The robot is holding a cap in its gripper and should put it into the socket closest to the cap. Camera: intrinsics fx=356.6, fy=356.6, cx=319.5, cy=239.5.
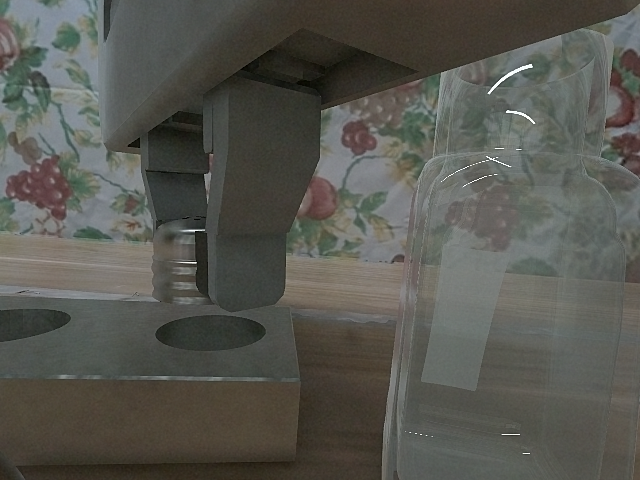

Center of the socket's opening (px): [212, 330]
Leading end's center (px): [211, 289]
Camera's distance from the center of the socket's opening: 12.2 cm
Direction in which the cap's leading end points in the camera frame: [-0.02, 0.99, 0.10]
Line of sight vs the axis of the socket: 71°
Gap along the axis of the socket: 14.1 mm
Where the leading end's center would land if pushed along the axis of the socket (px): [208, 334]
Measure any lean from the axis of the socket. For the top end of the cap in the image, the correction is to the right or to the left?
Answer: right
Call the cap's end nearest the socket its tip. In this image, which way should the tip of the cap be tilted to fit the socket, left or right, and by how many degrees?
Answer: Left, 4 degrees
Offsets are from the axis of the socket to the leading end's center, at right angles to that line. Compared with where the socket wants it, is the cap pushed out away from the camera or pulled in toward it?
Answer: Pulled in
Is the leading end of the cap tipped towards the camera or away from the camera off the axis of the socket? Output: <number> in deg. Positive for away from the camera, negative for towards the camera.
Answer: +1
